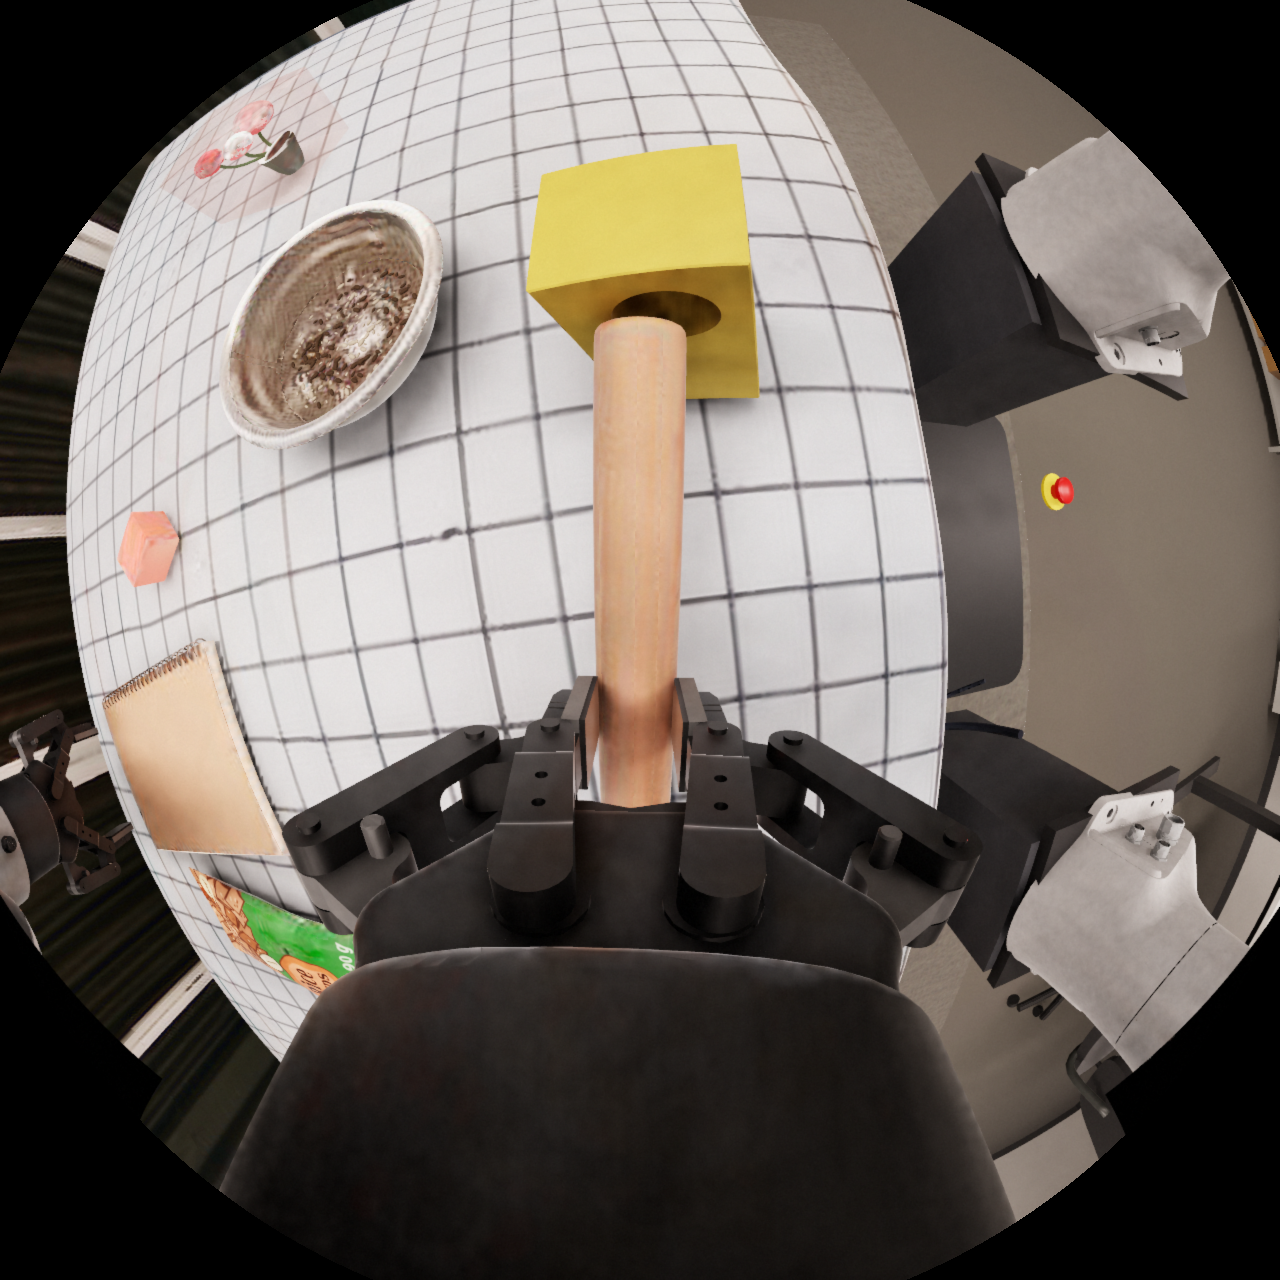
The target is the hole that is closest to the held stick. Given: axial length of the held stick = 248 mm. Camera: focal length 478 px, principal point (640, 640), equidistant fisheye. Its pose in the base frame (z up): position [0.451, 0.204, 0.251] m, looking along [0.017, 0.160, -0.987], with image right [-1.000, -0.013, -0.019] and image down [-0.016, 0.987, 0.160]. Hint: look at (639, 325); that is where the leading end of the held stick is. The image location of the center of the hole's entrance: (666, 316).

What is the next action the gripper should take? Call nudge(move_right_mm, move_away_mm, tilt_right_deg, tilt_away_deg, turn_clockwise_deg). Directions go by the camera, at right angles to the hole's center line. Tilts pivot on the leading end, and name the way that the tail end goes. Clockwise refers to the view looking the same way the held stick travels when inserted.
nudge(7.8, 0.7, 0, -12, 0)
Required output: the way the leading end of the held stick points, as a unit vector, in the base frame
[0.00, -0.98, 0.20]
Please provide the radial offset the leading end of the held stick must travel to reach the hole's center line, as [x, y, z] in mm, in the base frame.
[-7.8, 0.0, -0.7]
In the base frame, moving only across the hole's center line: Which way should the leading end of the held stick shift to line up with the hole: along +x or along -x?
-x
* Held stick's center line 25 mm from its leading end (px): (638, 403)
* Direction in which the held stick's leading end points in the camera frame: [0.01, -0.93, -0.36]
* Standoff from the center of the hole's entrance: 0.0037 m
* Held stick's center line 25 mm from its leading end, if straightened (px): (638, 399)
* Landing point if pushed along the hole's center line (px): (639, 315)
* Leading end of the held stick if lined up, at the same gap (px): (666, 326)
